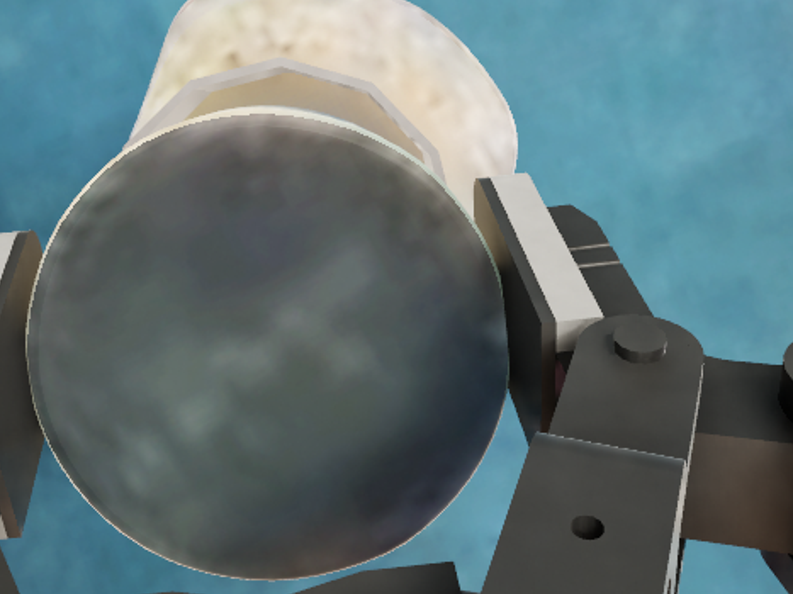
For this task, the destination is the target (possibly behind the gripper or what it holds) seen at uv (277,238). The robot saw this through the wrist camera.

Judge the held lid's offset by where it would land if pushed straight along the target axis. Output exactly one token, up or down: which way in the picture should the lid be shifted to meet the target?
up

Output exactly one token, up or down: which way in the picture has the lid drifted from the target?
down

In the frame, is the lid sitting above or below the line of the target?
Below

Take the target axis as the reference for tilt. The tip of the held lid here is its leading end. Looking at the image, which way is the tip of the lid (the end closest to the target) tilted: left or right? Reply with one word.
left

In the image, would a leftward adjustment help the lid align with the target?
No

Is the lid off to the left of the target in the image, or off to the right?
It's off to the left.

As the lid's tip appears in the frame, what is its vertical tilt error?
Tip tilted up

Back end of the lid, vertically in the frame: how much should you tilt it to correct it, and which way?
2.1°, up

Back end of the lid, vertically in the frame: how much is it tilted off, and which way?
2.1°, down
